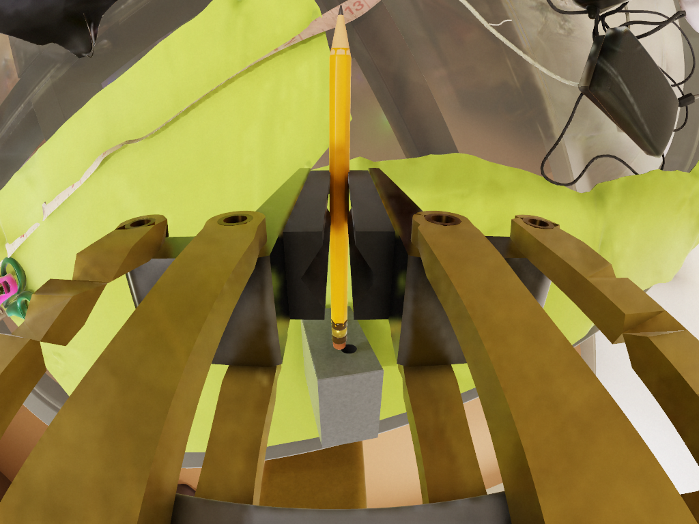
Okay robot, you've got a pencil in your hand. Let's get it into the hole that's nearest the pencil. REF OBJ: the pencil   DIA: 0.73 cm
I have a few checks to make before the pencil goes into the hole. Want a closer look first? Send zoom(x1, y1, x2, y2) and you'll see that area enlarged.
zoom(290, 300, 390, 400)
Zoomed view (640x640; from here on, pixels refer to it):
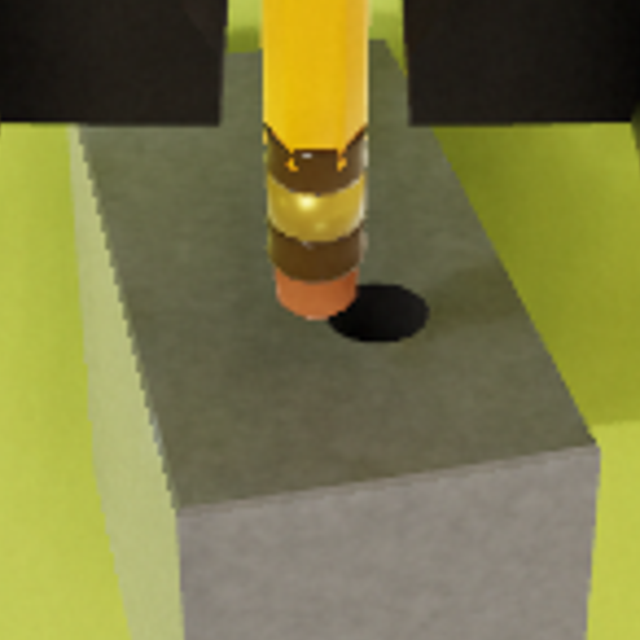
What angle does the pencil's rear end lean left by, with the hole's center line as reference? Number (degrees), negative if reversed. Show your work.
Leading end at [316, 301]
20 mm back along its center line: [315, 97]
If it were straight, that would be at [314, 74]
The difference has a component of 1.6 px right
At about 14.11 px/mm, that's 1.6 / 14.11 = 0.1 mm
Its rear end leans asin(0.1 / 20) = 0° that way
So: 0
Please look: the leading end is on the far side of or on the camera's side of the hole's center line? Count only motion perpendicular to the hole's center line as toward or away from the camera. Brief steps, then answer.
Leading end at [316, 301], hole at [377, 312]
Gap along the axis ≈ 5.7 mm
Pushed straight in, it lands at [317, 361]
Its miss has a component of 48.8 px towards the camera
Scale that way ≈ 7.52 px/mm
Offset = 48.8 / 7.52 = 6.5 mm
So: camera's side
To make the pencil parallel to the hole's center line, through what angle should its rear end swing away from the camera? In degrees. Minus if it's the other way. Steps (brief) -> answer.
If it were straight, the pencil would be seen about 54° from end-on
It's seen about 46° from end-on
Its rear end leans 54 - 46 = 8° towards the camera, so its leading end points away from the camera
So: +8
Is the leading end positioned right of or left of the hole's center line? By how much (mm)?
left, 4.7 mm
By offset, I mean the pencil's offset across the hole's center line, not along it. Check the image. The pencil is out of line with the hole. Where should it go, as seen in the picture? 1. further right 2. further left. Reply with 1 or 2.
1
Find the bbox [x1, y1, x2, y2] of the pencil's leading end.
[276, 274, 356, 329]
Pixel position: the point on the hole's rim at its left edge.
[324, 312]
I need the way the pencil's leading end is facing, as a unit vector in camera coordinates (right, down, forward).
[-0.01, 0.87, 0.50]
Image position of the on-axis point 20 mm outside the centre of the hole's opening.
[378, 97]
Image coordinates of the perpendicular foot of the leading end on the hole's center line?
[377, 253]
